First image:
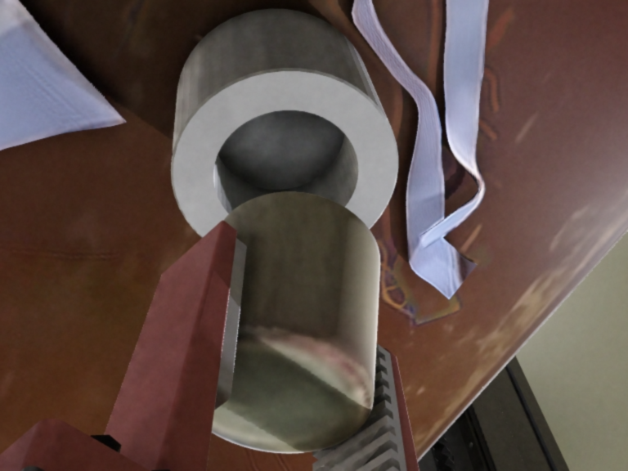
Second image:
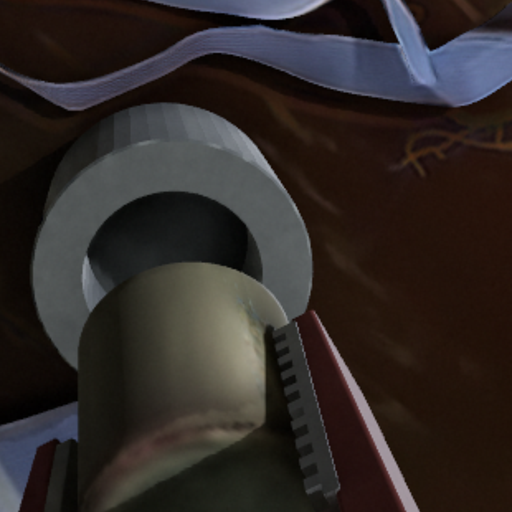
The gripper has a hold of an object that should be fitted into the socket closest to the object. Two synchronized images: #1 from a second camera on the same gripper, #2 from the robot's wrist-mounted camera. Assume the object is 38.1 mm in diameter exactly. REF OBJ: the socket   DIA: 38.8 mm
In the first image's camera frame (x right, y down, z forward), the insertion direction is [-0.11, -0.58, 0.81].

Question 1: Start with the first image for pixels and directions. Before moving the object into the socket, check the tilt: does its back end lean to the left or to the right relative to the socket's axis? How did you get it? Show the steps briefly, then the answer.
Leading end at x=297, y=254
30 mm back along its center line: x=279, y=354
If it were straight, that would be at x=312, y=345
The difference has a component of 33.6 px to the left
At about 5.04 px/mm, that's 33.6 / 5.04 = 6.7 mm
Its back end leans asin(6.7 / 30) = 13° that way, so its leading end points to the right
Answer: left

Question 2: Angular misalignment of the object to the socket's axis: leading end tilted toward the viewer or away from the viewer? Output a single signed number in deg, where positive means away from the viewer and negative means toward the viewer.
-4

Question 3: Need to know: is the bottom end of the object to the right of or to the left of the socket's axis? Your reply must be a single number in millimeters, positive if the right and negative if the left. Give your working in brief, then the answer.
Leading end at x=297, y=254, socket at x=286, y=176
Gap along the axis ≈ 34.2 mm
Pushed straight in, it lands at x=285, y=177
Its miss has a component of 1.6 px to the left
Scale that way ≈ 3.74 px/mm
Offset = 1.6 / 3.74 = 0.4 mm
Answer: -0.4

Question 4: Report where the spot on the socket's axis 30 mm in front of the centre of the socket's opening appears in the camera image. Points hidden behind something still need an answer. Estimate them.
x=297, y=242

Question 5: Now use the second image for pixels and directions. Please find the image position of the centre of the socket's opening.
x=173, y=278

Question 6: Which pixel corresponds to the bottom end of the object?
x=184, y=346

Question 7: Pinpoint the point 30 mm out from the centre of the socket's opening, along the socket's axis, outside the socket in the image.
x=181, y=335

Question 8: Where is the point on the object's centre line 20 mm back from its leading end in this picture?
x=196, y=422

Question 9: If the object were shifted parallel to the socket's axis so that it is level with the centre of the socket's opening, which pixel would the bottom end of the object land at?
x=174, y=280
